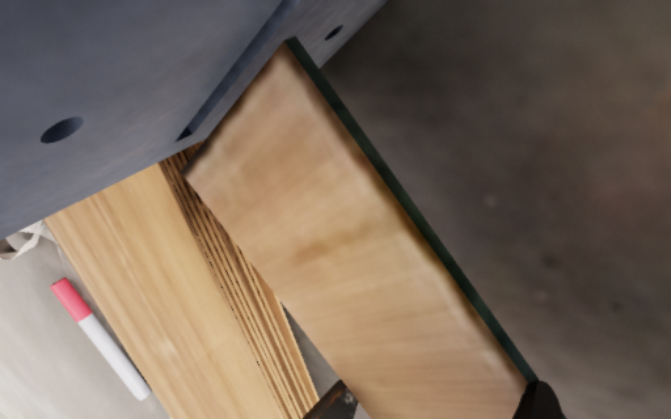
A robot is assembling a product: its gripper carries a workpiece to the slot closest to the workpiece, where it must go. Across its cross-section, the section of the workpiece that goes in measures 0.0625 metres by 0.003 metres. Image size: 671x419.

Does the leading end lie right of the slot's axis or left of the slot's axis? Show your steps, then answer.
Leading end at (223, 119), slot at (239, 66)
Gap along the axis ≈ 7.3 mm
Pushed straight in, it lands at (203, 92)
Its miss has a component of 44.7 px left
Scale that way ≈ 4.47 px/mm
Offset = 44.7 / 4.47 = 10.0 mm
Answer: Left

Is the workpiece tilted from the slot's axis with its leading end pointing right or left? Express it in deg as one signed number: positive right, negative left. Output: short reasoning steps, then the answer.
Leading end at (223, 119)
50 mm back along its center line: (352, 292)
If it were straight, that would be at (355, 291)
The difference has a component of 3.0 px left
At about 4.21 px/mm, that's 3.0 / 4.21 = 0.7 mm
Its back end leans asin(0.7 / 50) = 1° that way, so its leading end points right
Answer: 1

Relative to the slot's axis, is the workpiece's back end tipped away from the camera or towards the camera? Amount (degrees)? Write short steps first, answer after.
If it were straight, the workpiece would be seen about 78° from end-on
It's seen about 79° from end-on
Its back end leans 79 - 78 = 1° away from the camera, so its leading end points towards the camera
Answer: Away, 1°

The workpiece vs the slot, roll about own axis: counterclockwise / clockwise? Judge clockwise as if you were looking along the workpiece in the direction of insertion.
Counterclockwise

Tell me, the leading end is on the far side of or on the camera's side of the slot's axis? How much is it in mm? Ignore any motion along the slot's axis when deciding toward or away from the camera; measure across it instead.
Camera's side, 0.3 mm

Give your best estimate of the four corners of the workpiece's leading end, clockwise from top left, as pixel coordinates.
(282, 39), (294, 34), (188, 166), (180, 171)

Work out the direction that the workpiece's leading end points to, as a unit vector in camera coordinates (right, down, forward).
[-0.58, -0.80, -0.12]

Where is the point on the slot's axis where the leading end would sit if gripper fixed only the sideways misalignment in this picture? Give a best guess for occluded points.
(259, 93)
